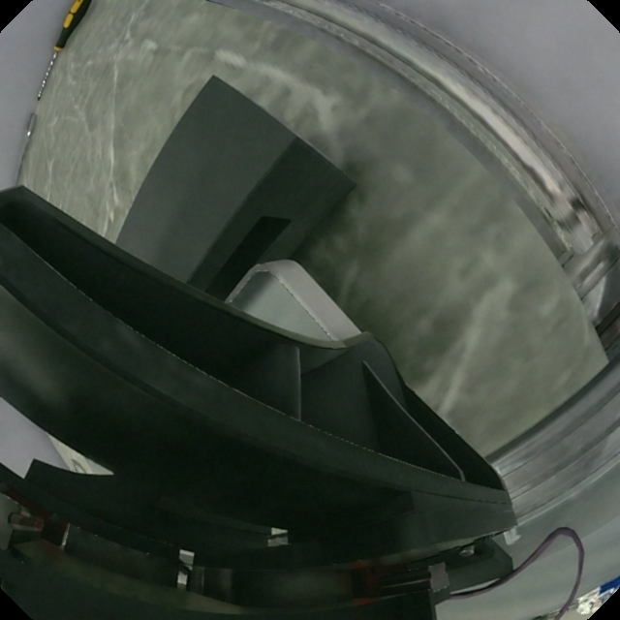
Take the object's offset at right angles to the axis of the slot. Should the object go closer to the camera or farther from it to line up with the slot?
Closer

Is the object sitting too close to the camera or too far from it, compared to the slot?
Too far
